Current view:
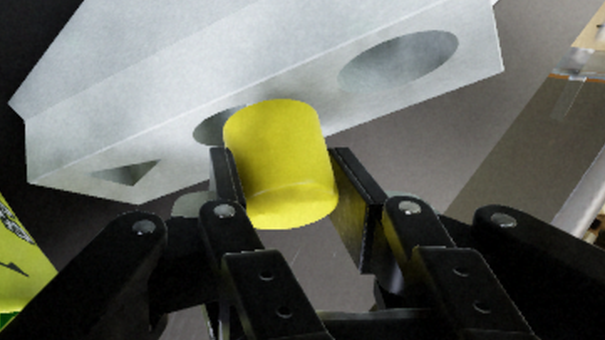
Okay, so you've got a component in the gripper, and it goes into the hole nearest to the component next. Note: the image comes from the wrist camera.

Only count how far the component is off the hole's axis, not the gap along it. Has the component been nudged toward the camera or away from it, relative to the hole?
Toward it
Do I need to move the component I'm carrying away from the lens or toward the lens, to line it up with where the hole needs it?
I need to move it away from the lens.
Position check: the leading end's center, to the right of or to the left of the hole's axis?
Right
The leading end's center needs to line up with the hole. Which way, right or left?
Left
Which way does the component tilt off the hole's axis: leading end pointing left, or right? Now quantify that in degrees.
Right, 3 degrees
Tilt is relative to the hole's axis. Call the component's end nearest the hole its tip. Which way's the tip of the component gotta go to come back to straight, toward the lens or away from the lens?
Toward
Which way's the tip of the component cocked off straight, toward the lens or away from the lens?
Away
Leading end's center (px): [270, 126]
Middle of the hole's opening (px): [243, 126]
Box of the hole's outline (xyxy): [192, 102, 294, 146]
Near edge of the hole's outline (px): [237, 106]
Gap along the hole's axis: 4 mm
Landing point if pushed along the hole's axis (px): [267, 115]
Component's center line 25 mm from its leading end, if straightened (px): [290, 201]
